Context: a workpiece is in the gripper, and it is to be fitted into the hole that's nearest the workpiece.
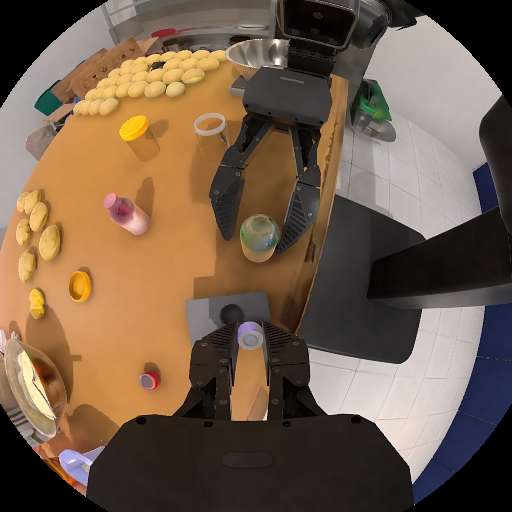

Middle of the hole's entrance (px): (231, 315)
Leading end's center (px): (250, 331)
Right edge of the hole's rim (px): (243, 315)
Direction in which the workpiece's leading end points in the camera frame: [-0.04, -0.18, 0.98]
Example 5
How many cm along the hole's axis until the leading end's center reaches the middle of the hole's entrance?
Unclear when looking along the axis: about 0.00 to 1.10 cm. A look from the side would settle it.
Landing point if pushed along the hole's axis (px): (250, 330)
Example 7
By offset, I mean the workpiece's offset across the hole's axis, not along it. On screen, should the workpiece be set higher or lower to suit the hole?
higher
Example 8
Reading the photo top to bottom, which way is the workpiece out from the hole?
Toward the bottom
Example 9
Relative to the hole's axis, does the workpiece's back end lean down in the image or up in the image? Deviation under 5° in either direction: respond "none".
Down
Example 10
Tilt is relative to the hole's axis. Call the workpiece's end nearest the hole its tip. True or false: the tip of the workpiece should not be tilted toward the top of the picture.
True
